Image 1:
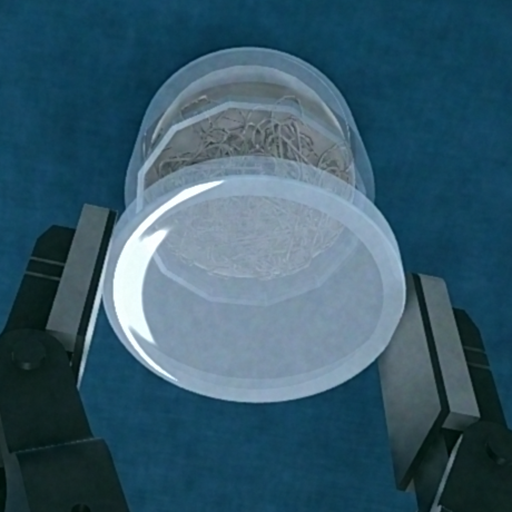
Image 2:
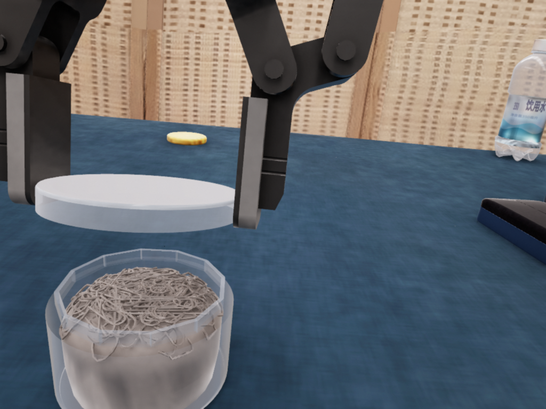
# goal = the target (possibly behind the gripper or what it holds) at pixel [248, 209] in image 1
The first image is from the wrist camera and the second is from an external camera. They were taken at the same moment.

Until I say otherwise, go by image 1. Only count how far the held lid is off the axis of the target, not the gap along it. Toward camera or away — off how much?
2.6 mm away from the camera.
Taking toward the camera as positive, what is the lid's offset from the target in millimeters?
-2.6 mm
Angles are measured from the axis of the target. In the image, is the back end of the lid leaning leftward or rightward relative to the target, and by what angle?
Leftward, 2°
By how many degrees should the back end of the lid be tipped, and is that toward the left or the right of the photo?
2°, toward the right.
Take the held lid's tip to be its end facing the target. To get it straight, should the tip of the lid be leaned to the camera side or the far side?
Lean it 9° to the far side.
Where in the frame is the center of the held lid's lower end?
[251, 278]
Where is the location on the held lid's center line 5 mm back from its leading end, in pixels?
[251, 294]
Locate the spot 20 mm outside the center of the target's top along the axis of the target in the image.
[250, 253]
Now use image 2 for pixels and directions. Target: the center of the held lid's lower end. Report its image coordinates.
[144, 208]
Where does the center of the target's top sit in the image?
[145, 284]
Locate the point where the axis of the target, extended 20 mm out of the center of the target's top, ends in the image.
[144, 228]
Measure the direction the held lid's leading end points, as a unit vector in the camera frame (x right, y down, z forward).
[-0.09, 0.98, 0.17]
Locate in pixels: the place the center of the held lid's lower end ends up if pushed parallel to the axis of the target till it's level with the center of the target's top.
[145, 280]
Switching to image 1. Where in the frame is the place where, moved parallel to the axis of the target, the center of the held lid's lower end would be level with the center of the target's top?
[249, 219]
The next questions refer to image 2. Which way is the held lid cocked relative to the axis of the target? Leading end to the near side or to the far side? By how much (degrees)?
9 degrees to the near side
